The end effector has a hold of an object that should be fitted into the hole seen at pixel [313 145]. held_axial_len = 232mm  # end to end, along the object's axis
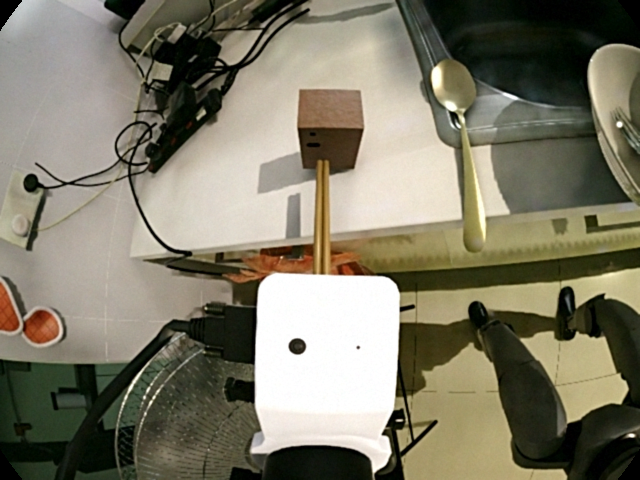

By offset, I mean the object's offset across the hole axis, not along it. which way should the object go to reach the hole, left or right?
left

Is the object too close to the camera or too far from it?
Too far

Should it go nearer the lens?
Yes
